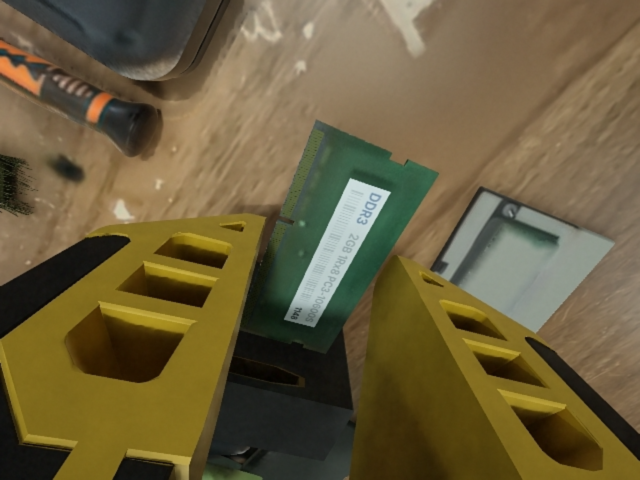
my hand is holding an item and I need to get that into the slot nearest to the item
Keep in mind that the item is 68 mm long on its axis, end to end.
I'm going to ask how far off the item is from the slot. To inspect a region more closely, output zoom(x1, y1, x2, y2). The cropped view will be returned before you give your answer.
zoom(100, 100, 480, 480)
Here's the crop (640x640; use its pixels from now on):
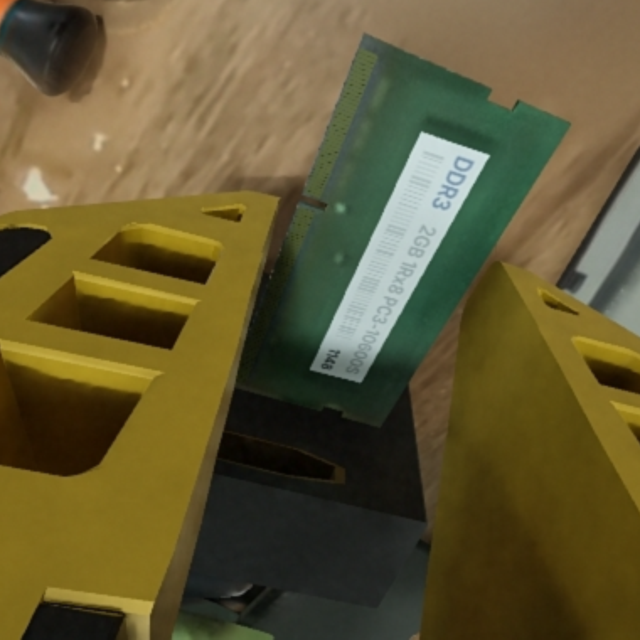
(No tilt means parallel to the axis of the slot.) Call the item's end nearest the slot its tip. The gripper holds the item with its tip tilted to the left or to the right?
The tip is tilted to the left.
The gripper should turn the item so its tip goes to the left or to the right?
So the tip goes to the right.
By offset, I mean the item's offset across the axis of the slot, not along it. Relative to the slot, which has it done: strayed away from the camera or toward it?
away
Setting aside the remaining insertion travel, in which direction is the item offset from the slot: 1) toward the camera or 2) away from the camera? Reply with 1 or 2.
2
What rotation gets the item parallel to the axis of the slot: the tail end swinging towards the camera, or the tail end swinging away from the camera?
Away
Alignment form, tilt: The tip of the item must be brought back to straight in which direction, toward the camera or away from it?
The tip must be brought back 6.9° toward the camera.
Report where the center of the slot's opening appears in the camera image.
(248, 451)
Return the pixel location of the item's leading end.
(306, 405)
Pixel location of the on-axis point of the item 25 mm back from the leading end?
(352, 313)
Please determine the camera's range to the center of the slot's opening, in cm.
11.4 cm
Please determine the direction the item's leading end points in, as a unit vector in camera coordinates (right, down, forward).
[-0.37, 0.78, 0.51]
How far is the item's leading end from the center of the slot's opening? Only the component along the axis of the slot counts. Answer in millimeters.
9.0 mm
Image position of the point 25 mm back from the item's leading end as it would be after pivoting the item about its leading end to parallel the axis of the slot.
(350, 301)
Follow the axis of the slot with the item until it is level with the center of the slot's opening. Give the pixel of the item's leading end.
(292, 438)
